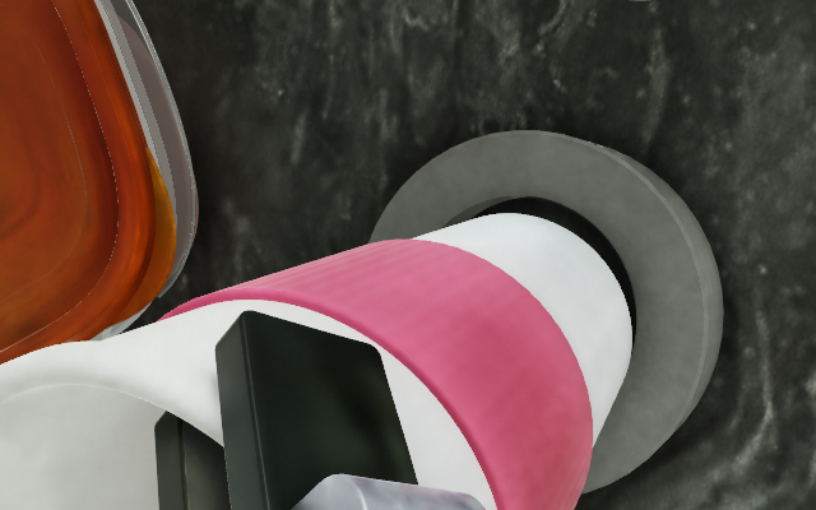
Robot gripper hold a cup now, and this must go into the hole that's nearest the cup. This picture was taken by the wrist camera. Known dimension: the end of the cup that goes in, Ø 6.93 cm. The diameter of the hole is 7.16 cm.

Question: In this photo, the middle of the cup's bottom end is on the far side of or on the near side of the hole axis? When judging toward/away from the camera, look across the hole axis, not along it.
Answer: near side

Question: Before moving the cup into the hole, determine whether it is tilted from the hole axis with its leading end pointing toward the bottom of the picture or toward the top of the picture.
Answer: up

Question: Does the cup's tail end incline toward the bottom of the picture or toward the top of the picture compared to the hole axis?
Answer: down

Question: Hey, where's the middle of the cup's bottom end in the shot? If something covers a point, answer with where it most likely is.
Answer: (516, 326)

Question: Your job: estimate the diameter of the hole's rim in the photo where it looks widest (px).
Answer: 241 px

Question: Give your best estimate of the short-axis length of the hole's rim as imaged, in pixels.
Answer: 224 px

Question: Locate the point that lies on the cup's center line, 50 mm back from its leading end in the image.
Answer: (447, 386)

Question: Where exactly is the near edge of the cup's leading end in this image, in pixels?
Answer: (626, 299)

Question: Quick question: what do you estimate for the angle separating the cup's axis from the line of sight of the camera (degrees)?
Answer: 26°

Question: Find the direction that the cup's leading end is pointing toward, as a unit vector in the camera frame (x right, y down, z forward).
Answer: [0.44, -0.22, 0.87]

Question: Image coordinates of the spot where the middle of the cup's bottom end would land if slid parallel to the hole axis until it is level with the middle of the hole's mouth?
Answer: (525, 324)
